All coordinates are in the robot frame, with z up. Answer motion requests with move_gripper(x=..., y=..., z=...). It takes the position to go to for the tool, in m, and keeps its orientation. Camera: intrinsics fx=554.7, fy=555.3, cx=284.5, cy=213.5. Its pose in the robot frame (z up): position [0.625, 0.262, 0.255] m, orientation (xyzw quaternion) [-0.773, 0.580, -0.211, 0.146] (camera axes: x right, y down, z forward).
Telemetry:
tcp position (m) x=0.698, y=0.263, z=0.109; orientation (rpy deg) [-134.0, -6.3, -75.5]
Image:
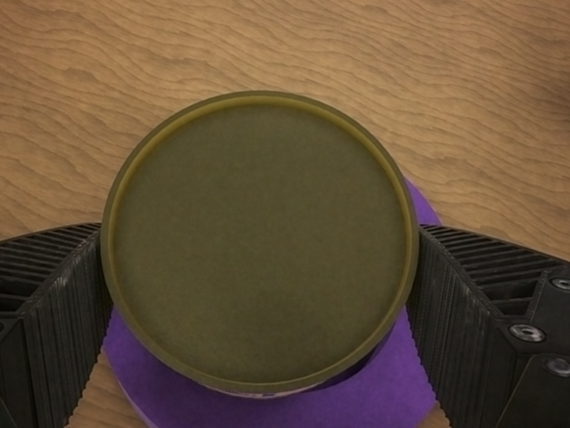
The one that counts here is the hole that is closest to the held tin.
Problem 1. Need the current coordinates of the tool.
x=0.698, y=0.263, z=0.109

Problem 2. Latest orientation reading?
[-134.0, -6.3, -75.5]

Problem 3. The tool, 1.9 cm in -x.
move_gripper(x=0.679, y=0.263, z=0.109)

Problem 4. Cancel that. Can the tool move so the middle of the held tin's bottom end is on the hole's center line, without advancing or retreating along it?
move_gripper(x=0.705, y=0.255, z=0.109)
